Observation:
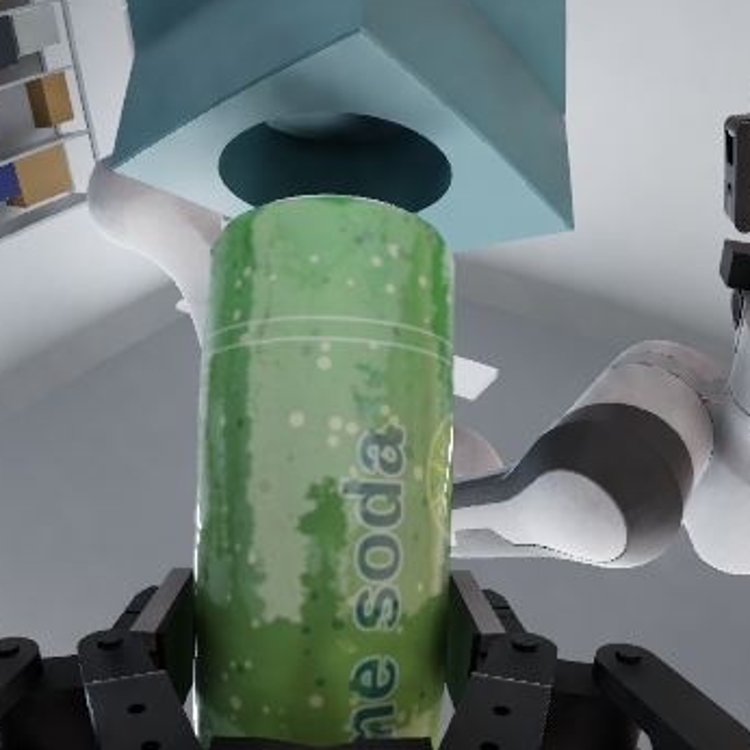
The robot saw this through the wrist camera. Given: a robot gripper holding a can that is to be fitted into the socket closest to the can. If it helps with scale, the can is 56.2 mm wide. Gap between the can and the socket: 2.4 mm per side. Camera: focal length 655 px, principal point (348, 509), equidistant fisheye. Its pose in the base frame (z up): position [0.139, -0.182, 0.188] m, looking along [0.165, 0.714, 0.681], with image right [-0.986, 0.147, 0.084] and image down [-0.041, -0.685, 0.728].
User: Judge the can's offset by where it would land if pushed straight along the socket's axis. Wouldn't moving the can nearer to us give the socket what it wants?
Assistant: No
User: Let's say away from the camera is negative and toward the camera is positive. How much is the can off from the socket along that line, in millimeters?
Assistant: +11.5 mm
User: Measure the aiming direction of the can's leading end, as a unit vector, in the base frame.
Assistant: [0.01, 0.69, -0.72]
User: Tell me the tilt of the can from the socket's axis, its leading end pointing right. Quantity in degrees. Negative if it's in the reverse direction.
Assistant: -0.8
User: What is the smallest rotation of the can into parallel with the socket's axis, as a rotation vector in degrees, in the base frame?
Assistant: [0, 1, 0]
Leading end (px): (332, 237)
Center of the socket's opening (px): (334, 176)
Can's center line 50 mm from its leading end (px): (325, 448)
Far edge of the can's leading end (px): (330, 274)
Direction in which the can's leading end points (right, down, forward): [0.03, -1.00, 0.00]
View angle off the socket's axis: 60.6 degrees
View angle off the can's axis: 66.3 degrees
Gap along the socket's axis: 23.4 mm
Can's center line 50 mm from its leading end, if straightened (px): (321, 448)
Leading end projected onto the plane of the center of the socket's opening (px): (337, 154)
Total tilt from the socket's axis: 0.9 degrees
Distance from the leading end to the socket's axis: 11.5 mm
